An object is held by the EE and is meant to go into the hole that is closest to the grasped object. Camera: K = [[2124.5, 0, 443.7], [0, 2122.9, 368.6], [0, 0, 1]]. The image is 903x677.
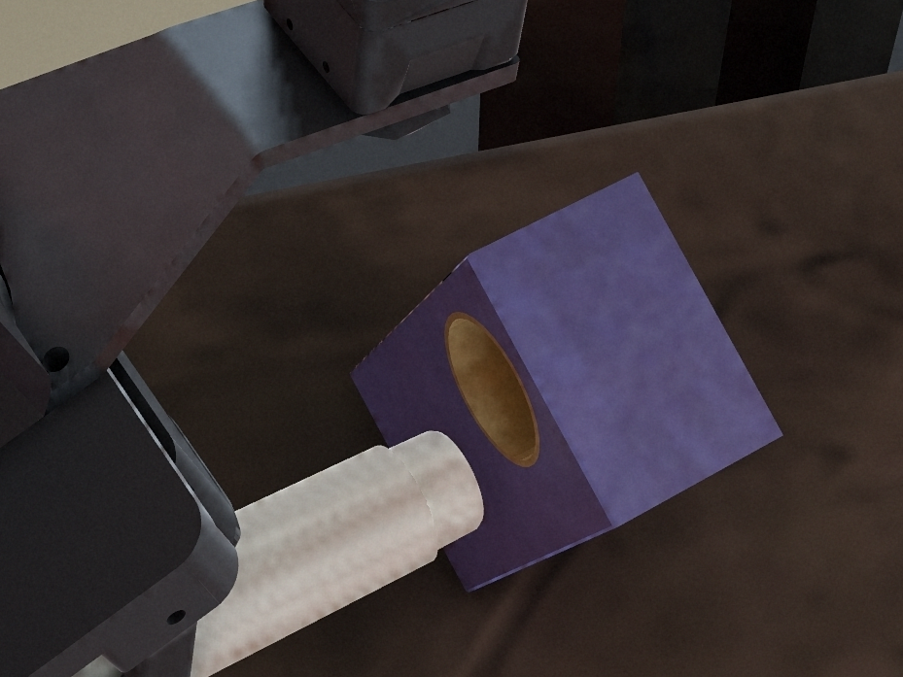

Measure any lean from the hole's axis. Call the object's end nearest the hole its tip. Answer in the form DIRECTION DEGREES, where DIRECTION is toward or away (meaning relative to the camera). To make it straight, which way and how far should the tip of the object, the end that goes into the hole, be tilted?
toward 2
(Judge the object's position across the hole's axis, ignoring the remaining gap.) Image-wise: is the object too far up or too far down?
Too far down
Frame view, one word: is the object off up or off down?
down
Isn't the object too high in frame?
No
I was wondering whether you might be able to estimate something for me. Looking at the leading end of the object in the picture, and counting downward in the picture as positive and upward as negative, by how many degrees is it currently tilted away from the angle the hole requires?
+2°
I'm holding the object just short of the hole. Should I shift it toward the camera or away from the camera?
I should shift it away from the camera.
